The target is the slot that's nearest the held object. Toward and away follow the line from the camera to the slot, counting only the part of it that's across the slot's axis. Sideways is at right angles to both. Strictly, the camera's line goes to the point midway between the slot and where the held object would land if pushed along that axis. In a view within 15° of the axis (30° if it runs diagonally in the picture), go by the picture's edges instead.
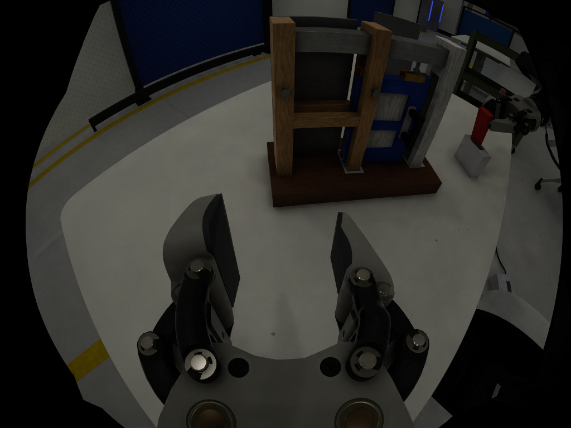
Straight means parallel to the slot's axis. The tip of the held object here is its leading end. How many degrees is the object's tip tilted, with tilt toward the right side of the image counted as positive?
7°

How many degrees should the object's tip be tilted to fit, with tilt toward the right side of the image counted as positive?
-7°

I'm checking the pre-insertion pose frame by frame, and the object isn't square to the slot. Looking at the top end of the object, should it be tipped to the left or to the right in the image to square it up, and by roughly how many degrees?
To the right, about 7°

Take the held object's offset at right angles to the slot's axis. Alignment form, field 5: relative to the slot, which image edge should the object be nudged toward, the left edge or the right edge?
Right edge

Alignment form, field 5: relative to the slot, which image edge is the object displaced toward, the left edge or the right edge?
Left edge
